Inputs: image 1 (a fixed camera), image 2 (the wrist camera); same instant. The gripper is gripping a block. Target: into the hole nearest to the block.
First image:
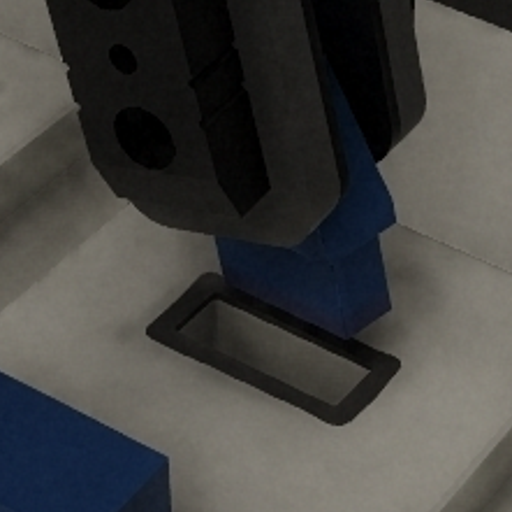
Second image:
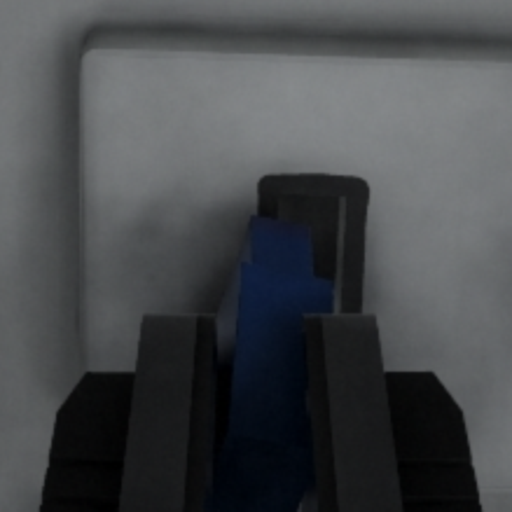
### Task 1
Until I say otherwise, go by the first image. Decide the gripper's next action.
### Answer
Tilt the block's rear end 12° right and 7° to the near side, pivoting on its leading end. Twist it 13° counterclockwise, as seen from its rear end. Move the block 0.30 cm left and 0.47 cm to the near side. Then push it straight in.

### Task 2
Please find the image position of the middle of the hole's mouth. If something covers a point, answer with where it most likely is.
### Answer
[273, 347]

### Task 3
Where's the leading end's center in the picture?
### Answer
[306, 295]

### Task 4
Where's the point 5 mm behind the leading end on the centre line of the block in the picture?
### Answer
[298, 253]

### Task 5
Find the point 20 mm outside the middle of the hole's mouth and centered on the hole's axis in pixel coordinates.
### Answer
[280, 188]

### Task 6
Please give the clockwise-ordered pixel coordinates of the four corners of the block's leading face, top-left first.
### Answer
[223, 282], [268, 252], [392, 308], [347, 340]

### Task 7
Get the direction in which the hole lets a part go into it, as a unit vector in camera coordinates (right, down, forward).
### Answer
[-0.06, 0.77, 0.63]

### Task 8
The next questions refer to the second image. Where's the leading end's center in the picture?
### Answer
[257, 288]

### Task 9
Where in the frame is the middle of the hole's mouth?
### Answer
[308, 278]

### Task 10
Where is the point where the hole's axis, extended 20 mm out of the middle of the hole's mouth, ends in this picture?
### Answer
[316, 369]

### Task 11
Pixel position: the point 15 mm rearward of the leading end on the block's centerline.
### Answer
[258, 388]

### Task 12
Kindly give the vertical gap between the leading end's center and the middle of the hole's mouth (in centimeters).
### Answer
0.30

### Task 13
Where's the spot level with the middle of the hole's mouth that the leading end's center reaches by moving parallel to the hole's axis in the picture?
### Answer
[257, 276]

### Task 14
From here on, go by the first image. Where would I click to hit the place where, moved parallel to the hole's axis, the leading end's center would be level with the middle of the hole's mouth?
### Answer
[305, 317]

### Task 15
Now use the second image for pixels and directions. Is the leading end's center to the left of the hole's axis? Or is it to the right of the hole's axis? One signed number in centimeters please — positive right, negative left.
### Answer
-0.55

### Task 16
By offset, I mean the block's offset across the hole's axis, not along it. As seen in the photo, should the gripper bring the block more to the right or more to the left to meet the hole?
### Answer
It should bring it more to the right.
